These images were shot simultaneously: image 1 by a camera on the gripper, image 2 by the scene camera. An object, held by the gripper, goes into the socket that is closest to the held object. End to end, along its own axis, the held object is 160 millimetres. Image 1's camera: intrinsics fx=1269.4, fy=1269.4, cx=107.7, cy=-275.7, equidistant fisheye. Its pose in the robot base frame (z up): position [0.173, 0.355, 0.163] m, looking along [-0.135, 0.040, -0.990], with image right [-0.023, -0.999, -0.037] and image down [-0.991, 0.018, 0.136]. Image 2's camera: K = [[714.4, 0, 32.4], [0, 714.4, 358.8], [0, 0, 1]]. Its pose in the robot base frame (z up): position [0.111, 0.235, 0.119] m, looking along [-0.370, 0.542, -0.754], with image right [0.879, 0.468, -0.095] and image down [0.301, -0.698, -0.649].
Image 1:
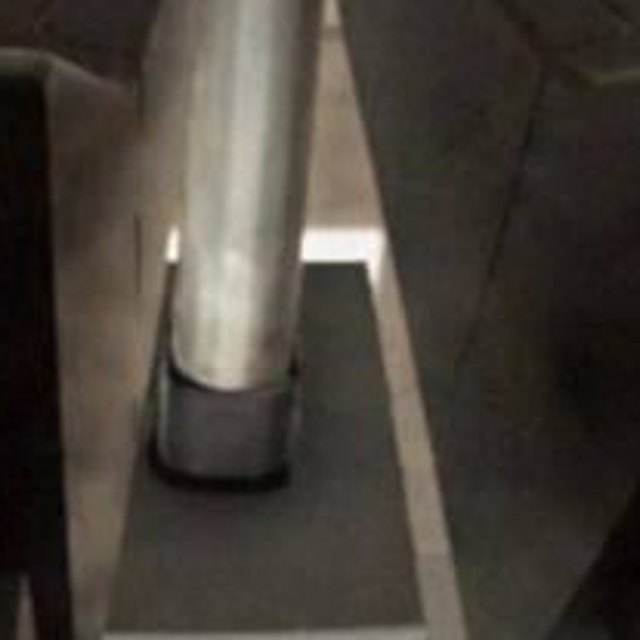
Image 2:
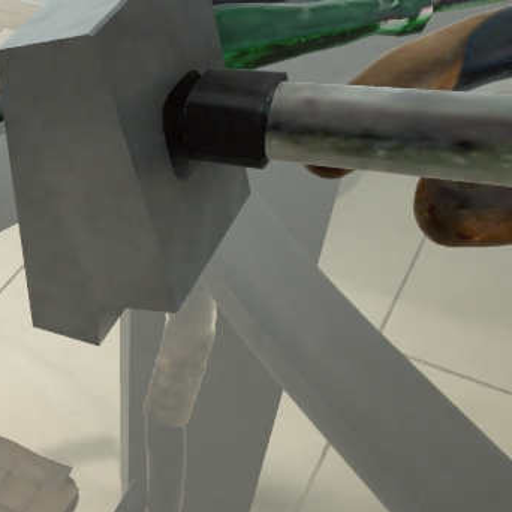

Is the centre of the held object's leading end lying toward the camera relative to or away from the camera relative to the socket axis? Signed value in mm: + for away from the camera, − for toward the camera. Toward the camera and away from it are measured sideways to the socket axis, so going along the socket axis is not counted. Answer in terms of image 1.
-2.0
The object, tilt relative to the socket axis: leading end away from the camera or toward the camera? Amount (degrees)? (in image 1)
Toward, 10 degrees
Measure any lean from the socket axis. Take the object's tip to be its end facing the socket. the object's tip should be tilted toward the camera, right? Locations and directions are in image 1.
no
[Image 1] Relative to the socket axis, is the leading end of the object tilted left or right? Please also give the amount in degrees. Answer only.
Right, 3 degrees
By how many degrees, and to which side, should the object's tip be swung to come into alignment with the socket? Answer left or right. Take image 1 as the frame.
3 degrees, left
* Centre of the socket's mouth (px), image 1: x=223, y=432
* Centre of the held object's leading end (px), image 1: x=225, y=438
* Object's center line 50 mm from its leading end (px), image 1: x=251, y=66
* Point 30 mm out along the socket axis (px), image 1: x=250, y=271
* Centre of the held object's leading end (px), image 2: x=195, y=114
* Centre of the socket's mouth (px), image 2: x=188, y=125
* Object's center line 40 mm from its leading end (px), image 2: x=445, y=135
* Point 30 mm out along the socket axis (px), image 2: x=363, y=112
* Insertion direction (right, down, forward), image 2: [-0.78, -0.13, 0.61]
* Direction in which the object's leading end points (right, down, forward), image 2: [-0.85, -0.24, 0.47]
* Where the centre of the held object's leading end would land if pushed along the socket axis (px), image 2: x=186, y=115
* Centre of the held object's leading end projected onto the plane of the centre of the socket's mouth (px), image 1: x=223, y=446
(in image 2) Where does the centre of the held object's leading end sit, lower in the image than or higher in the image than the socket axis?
Higher
